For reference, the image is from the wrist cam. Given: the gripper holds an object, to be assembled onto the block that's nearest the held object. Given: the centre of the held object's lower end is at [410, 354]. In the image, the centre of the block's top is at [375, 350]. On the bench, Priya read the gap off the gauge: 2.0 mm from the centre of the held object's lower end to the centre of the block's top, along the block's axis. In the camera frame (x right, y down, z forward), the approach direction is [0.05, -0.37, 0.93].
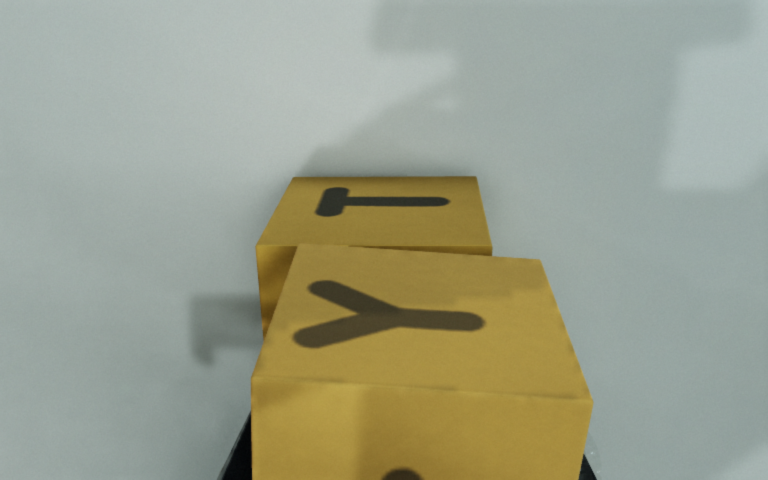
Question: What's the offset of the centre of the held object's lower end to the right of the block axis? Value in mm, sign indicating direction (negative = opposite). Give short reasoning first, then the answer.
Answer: Leading end at [410, 354], block at [375, 350]
Gap along the axis ≈ 2.0 mm
Pushed straight on, it lands at [411, 350]
Its miss has a component of 35.5 px to the right
Scale that way ≈ 4.58 px/mm
Offset = 35.5 / 4.58 = 7.8 mm
So: 7.8

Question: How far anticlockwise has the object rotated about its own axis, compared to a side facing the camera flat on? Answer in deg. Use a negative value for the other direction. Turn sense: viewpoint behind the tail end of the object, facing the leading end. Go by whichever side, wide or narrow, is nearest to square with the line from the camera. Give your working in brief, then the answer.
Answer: Across its leading end, its midline runs from [296, 346] to [525, 362]
Square to the camera, that would run from [297, 353] to [526, 356]
So it's rolled about 4° clockwise
So: -4

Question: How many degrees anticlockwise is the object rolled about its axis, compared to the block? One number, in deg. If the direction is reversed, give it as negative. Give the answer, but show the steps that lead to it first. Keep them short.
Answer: Across its leading end, its midline runs from [296, 346] to [525, 362]
Matched to the block, that would run from [297, 354] to [526, 355]
So it's rolled about 4° clockwise
So: -4

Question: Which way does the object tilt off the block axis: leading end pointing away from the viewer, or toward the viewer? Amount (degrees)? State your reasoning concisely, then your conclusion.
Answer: If it were straight, the object would be seen about 30° from end-on
It's seen about 32° from end-on
Its tail end leans 32 - 30 = 2° away from the viewer, so its leading end points toward the viewer
So: 2° toward
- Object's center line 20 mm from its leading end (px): [410, 410]
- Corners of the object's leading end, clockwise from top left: [298, 242], [541, 258], [511, 455], [295, 439]
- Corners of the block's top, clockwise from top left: [253, 244], [493, 244], [486, 446], [271, 442]
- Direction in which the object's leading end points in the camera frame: [0.04, -0.39, 0.92]
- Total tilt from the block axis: 2°
